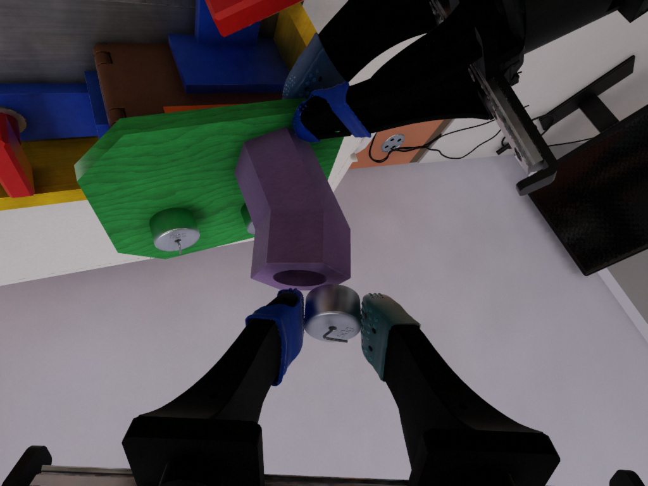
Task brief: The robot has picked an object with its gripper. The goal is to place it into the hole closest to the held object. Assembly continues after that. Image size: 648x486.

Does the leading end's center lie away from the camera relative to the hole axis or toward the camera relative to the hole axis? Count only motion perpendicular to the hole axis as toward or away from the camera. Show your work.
Leading end at (332,299), hole at (300,278)
Gap along the axis ≈ 10.4 mm
Pushed straight in, it lands at (333,277)
Its miss has a component of 1.7 px toward the camera
Scale that way ≈ 0.65 px/mm
Offset = 1.7 / 0.65 = 2.6 mm
=> Toward
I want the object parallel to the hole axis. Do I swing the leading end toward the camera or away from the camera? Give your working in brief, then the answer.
If it were straight, the object would be seen about 76° from end-on
It's seen about 55° from end-on
Its rear end leans 76 - 55 = 21° toward the camera, so its leading end points away from the camera
=> Toward
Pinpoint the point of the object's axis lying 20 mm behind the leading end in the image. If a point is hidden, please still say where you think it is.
(332,339)
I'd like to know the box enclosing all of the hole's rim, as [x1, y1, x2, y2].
[273, 269, 327, 286]
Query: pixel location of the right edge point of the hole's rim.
(327,279)
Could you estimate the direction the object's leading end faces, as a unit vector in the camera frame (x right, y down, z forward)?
[0.02, -0.72, 0.69]
